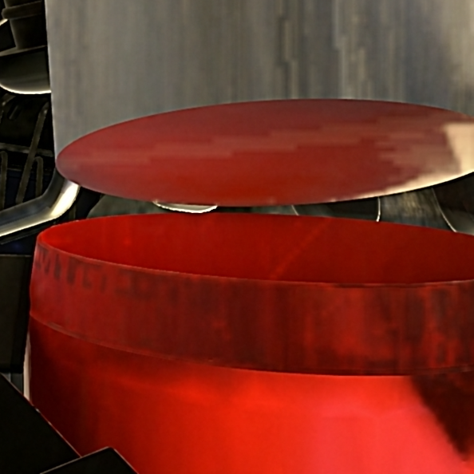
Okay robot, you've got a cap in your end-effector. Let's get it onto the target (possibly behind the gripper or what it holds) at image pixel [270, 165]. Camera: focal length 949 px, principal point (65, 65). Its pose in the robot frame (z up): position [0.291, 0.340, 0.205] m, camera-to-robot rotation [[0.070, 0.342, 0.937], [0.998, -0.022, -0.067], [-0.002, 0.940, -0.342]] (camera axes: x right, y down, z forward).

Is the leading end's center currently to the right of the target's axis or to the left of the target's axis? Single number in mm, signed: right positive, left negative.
-0.2

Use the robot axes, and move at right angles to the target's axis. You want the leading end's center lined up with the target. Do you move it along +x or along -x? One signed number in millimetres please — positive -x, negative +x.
0.6

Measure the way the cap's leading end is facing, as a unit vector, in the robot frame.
[-0.30, 0.04, -0.95]

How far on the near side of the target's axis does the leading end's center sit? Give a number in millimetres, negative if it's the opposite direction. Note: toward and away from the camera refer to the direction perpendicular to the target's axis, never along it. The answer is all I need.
-0.6

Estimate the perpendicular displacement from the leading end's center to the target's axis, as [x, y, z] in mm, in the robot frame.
[-0.6, 0.1, 0.0]

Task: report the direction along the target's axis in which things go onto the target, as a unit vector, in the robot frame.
[0.00, 0.00, -1.00]

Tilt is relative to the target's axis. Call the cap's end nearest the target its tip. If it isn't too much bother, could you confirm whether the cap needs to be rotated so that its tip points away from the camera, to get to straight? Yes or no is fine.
Yes

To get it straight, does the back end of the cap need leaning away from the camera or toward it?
Toward the camera

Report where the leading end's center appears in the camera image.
(275, 239)

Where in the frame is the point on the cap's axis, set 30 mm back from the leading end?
(273, 441)

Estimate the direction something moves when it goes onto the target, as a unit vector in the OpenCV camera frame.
[0.00, -0.94, 0.34]

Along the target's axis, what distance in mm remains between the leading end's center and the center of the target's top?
11.2 mm

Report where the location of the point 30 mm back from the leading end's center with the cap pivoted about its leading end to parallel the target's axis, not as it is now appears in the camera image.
(290, 454)

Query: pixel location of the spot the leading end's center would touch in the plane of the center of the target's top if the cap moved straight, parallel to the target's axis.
(269, 166)
